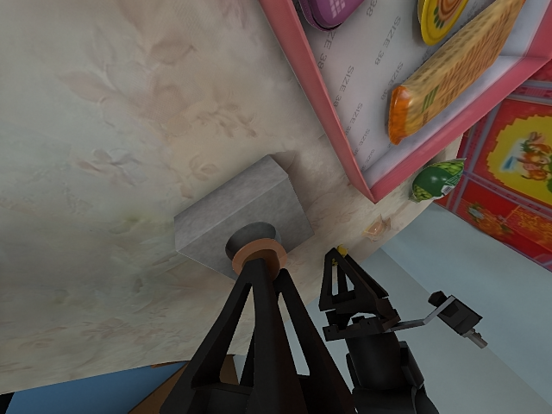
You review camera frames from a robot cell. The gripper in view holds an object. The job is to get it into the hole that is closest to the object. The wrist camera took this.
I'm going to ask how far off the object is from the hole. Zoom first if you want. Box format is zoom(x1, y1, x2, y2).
zoom(190, 190, 320, 320)
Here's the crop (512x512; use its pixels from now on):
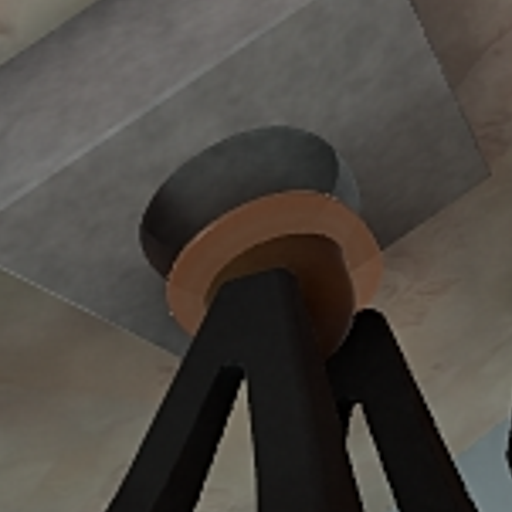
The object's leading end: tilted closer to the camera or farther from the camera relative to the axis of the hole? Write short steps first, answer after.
If it were straight, the object would be seen about 60° from end-on
It's seen about 56° from end-on
Its back end leans 60 - 56 = 4° closer to the camera, so its leading end points farther from the camera
=> farther
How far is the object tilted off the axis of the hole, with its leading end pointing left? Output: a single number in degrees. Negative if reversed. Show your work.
Leading end at (286, 278)
10 mm back along its center line: (303, 322)
If it were straight, that would be at (306, 322)
The difference has a component of 2.9 px left
At about 5.66 px/mm, that's 2.9 / 5.66 = 0.5 mm
Its back end leans asin(0.5 / 10) = 3° that way, so its leading end points right
=> -3
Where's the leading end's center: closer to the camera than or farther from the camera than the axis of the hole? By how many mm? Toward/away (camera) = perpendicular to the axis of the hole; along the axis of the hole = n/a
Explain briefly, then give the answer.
Leading end at (286, 278), hole at (263, 220)
Gap along the axis ≈ 7.6 mm
Pushed straight in, it lands at (271, 247)
Its miss has a component of 27.0 px farther from the camera
Scale that way ≈ 2.94 px/mm
Offset = 27.0 / 2.94 = 9.2 mm
=> farther, 9.2 mm
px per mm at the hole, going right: 5.4
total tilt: 5°
